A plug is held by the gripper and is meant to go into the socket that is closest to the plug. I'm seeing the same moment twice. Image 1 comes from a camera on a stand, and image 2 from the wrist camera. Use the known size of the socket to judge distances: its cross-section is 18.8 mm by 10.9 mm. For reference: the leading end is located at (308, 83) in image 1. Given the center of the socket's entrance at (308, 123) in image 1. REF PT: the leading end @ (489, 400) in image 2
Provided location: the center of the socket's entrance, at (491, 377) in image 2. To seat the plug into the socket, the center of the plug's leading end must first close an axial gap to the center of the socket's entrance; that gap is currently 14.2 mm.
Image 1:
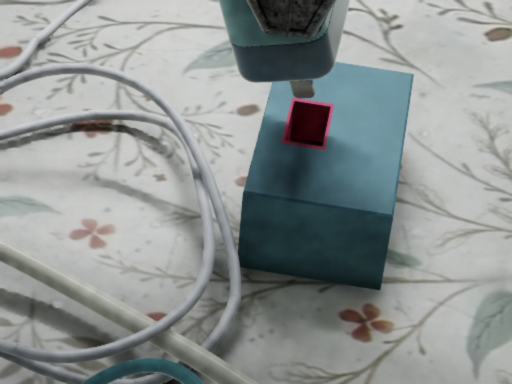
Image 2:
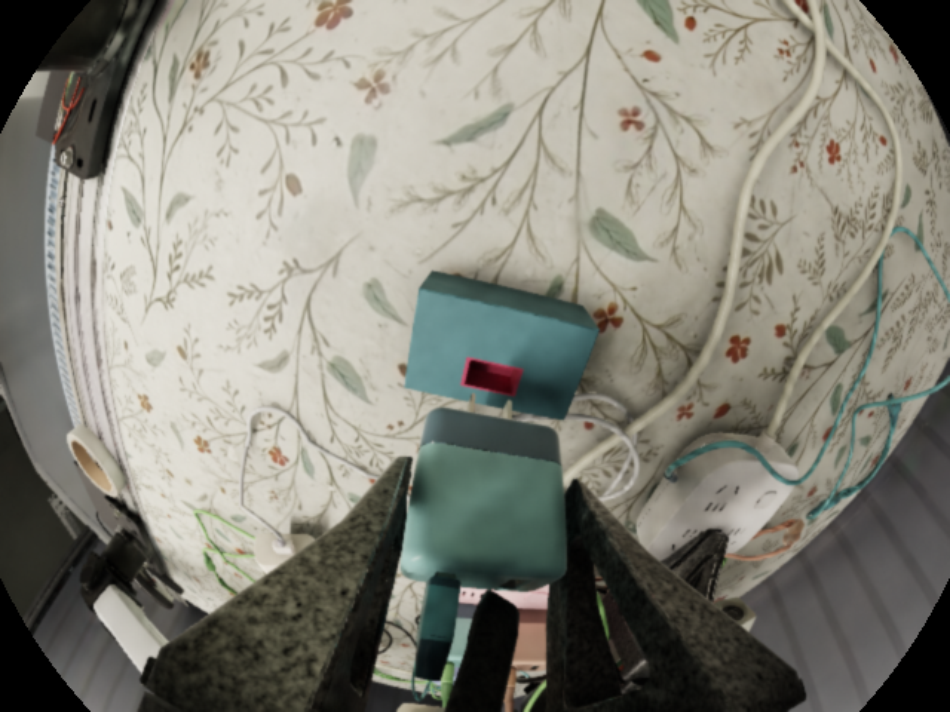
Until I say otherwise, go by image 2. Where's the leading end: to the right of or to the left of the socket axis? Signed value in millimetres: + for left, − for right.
0.5
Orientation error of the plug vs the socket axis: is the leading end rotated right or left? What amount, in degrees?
right, 1 degree
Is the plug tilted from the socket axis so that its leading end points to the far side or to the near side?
near side
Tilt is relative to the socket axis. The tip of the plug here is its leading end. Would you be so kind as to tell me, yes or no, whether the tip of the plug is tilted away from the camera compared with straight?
No
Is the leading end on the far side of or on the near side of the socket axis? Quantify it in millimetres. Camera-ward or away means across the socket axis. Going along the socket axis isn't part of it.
far side, 1.1 mm
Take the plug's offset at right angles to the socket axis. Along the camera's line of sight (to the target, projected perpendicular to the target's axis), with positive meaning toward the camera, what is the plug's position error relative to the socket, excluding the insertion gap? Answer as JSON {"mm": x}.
{"mm": -1.1}
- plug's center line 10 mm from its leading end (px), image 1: (301, 55)
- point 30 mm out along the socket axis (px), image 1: (318, 39)
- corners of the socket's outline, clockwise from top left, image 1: (294, 100), (330, 106), (322, 146), (284, 140)
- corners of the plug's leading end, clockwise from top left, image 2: (471, 390), (511, 398), (506, 409), (467, 401)
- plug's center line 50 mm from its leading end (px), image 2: (482, 540)
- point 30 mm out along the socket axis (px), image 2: (490, 425)
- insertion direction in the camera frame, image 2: [0.05, -0.44, 0.90]
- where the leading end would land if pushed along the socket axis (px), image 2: (490, 379)
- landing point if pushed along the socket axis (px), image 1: (304, 122)
